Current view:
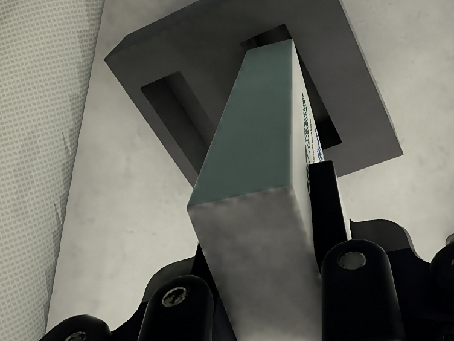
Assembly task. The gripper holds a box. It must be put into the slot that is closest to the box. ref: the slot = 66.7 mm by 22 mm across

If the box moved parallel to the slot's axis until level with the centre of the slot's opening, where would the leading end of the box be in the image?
[289, 99]

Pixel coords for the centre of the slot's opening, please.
[293, 95]

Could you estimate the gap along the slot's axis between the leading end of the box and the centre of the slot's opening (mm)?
13.5 mm

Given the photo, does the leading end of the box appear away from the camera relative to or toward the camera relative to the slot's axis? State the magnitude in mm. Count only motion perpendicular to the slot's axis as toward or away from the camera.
Away, 2.1 mm

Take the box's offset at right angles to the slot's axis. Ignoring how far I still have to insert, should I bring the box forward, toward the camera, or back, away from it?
I should bring it forward.

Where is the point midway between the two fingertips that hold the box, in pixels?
[281, 203]

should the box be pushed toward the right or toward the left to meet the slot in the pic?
toward the right

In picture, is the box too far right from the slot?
No

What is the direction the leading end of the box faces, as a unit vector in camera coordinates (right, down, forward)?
[0.04, -0.36, 0.93]

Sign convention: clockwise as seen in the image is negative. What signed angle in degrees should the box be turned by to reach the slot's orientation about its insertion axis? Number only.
10

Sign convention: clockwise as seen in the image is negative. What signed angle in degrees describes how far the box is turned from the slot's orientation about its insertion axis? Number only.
-10

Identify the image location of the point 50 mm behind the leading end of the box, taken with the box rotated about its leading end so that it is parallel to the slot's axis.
[286, 184]

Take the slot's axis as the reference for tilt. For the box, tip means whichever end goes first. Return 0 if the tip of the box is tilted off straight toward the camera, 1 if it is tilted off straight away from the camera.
1

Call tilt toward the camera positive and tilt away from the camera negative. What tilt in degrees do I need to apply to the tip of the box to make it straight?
+8°
